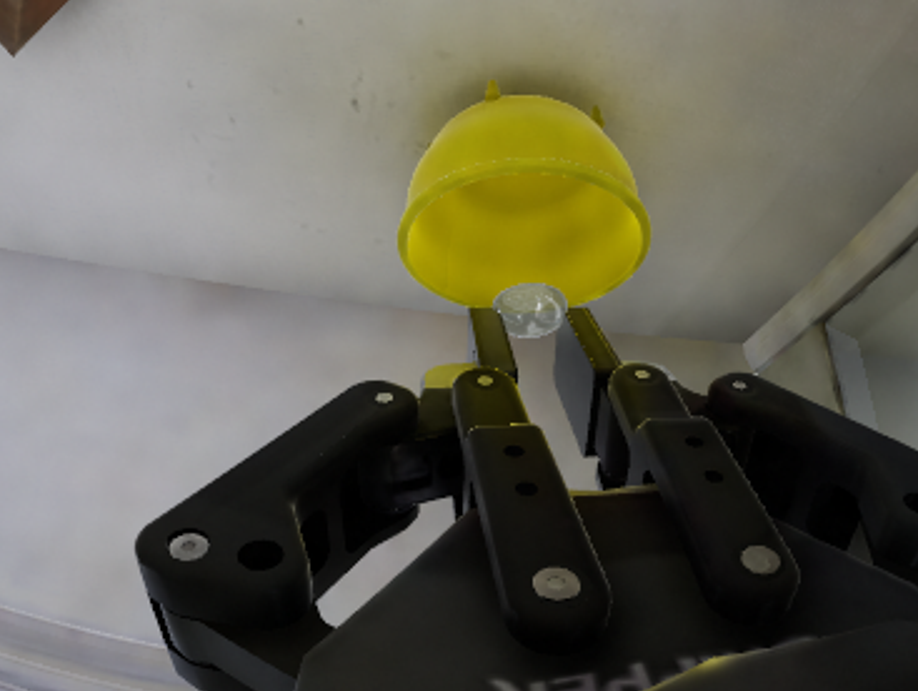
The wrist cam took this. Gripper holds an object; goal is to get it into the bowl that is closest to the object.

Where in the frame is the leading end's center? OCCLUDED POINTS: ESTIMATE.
[528, 297]
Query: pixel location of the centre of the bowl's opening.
[524, 252]
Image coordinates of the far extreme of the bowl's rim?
[526, 310]
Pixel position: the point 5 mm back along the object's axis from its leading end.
[530, 315]
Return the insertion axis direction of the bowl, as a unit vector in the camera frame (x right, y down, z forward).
[0.03, -0.82, 0.56]
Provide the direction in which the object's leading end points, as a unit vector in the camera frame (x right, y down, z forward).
[-0.02, -0.83, 0.55]
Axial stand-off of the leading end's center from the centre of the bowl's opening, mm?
3 mm
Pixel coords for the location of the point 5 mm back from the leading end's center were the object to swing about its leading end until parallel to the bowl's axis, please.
[529, 315]
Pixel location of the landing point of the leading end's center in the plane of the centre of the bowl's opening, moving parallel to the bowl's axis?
[528, 287]
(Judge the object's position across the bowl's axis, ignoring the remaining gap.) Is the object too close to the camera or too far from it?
Too far
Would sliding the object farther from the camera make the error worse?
Yes
